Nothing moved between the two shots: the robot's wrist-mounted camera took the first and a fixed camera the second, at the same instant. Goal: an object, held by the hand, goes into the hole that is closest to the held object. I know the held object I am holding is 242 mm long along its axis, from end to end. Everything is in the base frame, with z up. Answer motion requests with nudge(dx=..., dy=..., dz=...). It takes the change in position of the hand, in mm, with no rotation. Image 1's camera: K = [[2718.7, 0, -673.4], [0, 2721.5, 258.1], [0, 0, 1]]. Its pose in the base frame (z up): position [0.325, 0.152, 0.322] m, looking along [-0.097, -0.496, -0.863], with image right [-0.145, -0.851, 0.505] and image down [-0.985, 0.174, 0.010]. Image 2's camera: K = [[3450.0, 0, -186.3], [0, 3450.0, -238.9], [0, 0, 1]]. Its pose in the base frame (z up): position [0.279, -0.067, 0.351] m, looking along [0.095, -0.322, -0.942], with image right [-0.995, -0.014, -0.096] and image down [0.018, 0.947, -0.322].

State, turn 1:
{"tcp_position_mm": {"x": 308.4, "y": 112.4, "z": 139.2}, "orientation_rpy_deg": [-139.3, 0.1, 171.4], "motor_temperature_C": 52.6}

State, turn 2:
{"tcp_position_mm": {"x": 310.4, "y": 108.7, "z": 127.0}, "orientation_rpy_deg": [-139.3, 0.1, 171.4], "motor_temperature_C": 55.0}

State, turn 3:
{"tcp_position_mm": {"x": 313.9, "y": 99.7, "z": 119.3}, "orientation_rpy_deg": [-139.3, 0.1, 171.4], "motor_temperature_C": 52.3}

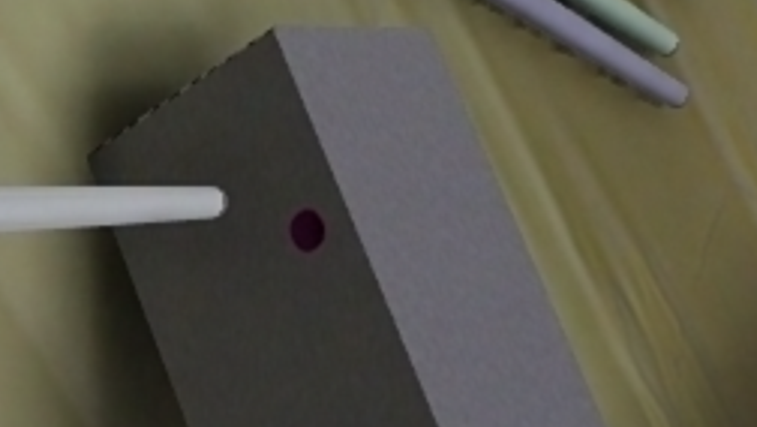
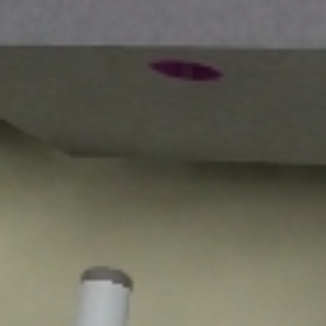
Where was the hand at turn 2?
{"x": 310.4, "y": 108.7, "z": 127.0}
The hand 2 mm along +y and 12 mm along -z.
nudge(dx=0.0, dy=2.0, dz=-12.0)
